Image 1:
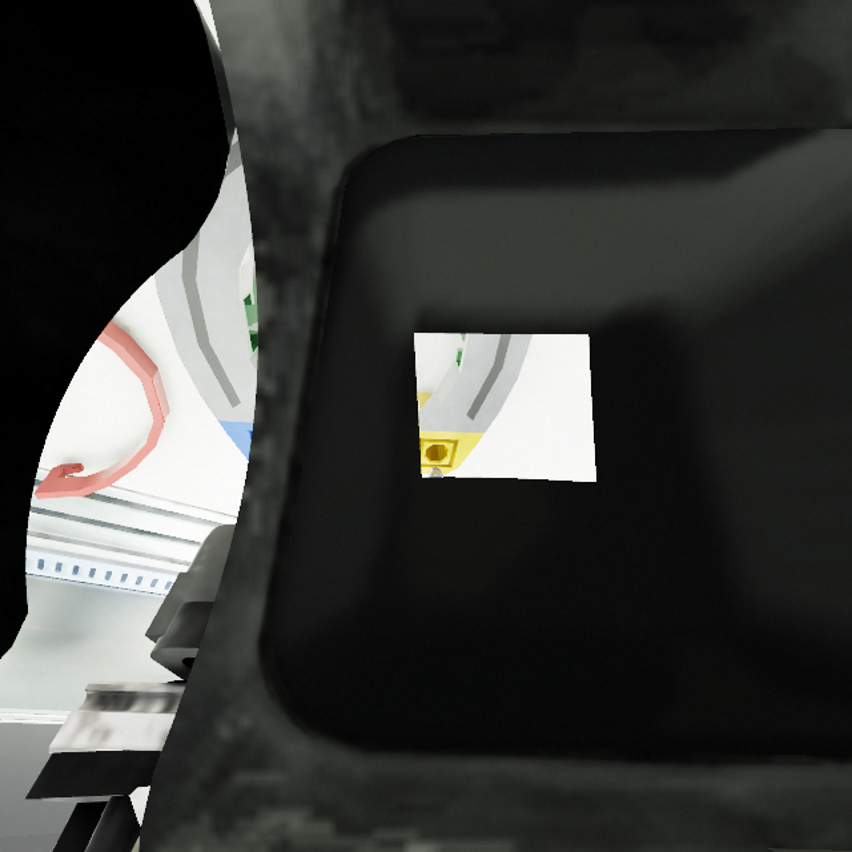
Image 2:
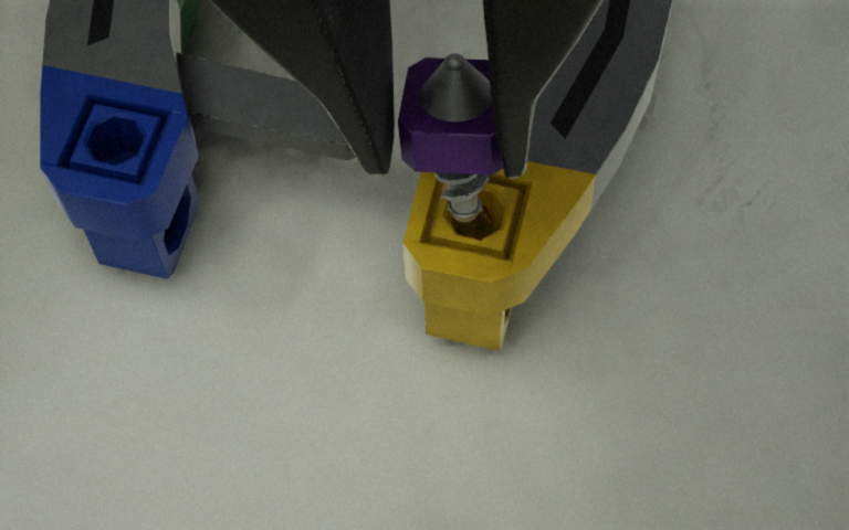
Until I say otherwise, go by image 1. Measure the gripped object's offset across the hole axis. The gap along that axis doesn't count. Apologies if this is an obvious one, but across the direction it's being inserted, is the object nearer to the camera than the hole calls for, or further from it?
further
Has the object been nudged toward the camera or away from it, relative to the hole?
Away from it
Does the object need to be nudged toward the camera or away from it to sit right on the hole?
Toward it
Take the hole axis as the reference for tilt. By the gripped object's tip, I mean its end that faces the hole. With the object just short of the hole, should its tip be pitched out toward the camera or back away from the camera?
Out toward the camera
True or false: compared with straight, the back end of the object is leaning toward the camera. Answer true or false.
true
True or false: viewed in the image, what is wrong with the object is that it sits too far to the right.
False
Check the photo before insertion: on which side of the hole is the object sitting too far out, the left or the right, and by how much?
The left, 2.4 mm
